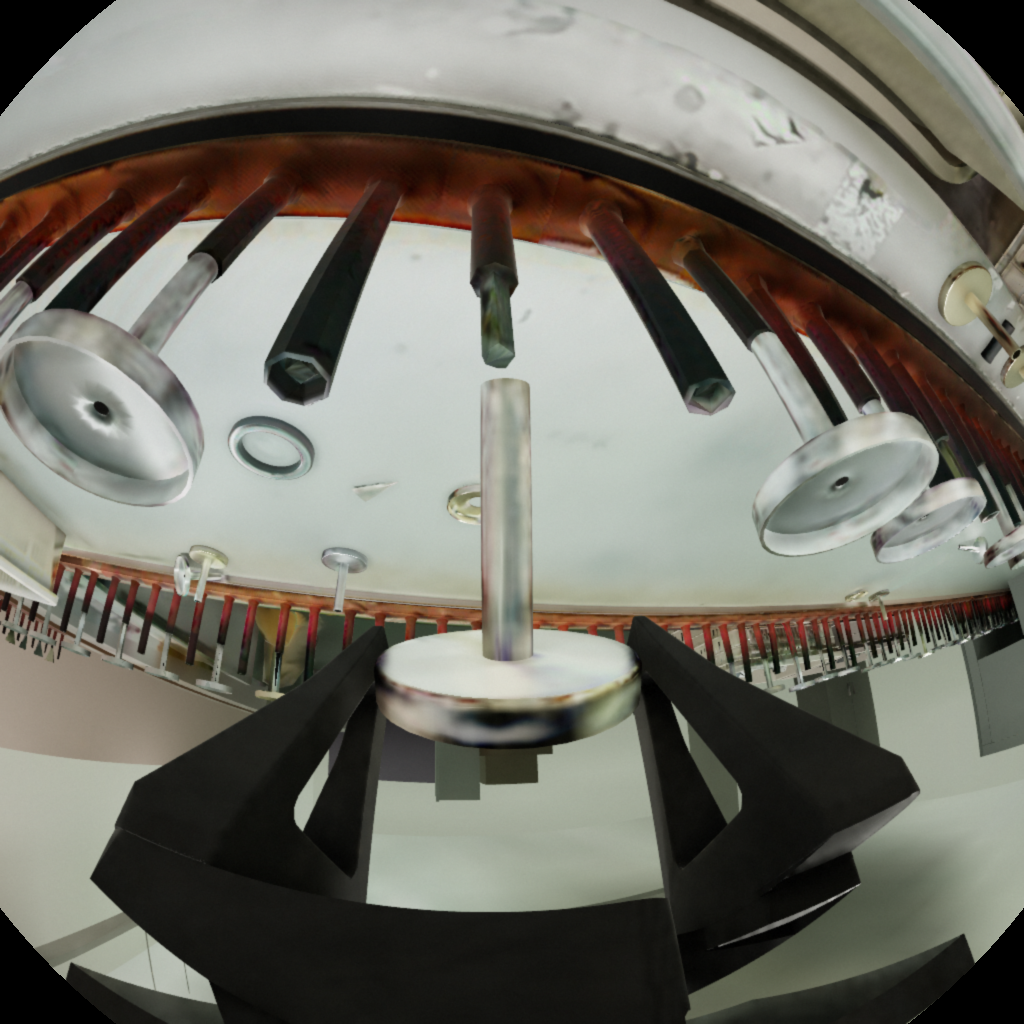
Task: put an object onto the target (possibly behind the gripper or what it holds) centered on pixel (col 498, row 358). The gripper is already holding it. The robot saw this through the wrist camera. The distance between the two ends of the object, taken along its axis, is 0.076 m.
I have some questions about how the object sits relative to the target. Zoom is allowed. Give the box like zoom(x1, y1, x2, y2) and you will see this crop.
zoom(420, 330, 620, 530)
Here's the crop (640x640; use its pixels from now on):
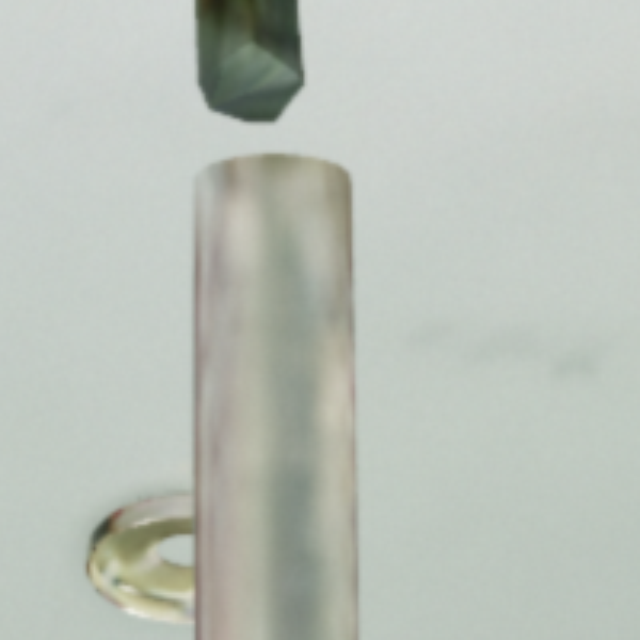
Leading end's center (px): (272, 180)
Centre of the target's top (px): (250, 91)
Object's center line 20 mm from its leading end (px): (274, 430)
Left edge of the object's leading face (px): (193, 181)
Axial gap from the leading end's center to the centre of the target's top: 10 mm
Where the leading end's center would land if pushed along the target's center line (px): (270, 98)
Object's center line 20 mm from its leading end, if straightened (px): (277, 376)
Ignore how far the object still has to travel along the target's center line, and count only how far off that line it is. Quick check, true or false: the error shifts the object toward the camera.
False
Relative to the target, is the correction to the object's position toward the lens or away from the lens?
Toward the lens
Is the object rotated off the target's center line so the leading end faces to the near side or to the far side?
Near side
